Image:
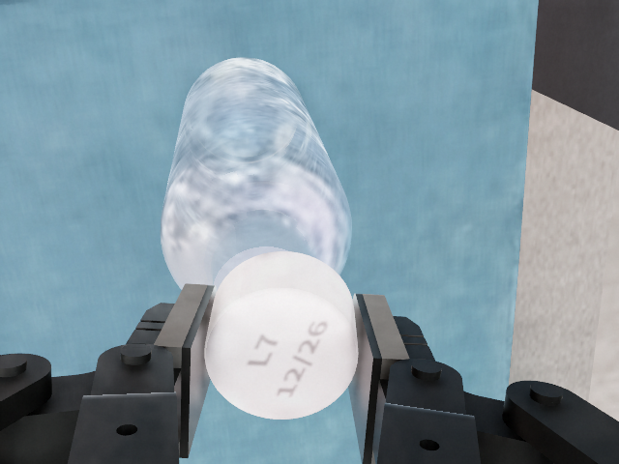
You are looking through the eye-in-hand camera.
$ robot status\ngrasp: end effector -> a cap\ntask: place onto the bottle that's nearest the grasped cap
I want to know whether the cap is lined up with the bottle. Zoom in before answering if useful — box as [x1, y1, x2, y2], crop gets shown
[200, 170, 420, 390]
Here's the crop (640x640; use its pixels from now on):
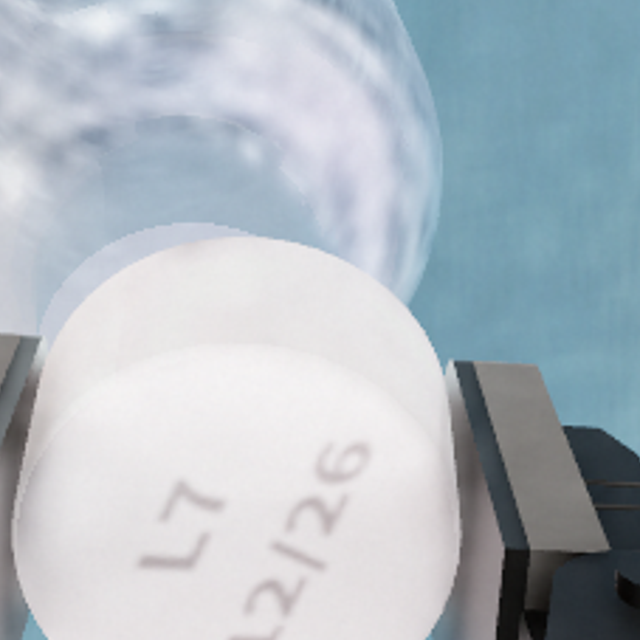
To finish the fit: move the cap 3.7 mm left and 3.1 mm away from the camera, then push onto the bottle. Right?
No. Tilt the cap's back end 6° right, pivoting on its leading end. Then make that move, and guide it straight on.
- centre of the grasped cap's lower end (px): [242, 422]
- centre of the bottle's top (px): [187, 360]
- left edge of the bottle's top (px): [36, 385]
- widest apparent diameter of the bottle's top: 305 px
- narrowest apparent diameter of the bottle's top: 262 px
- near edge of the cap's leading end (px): [215, 236]
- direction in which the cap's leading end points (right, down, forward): [-0.02, -0.39, 0.92]
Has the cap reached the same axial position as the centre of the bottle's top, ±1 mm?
no
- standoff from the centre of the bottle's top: 17.0 mm
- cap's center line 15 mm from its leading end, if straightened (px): [262, 529]
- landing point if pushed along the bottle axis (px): [224, 322]
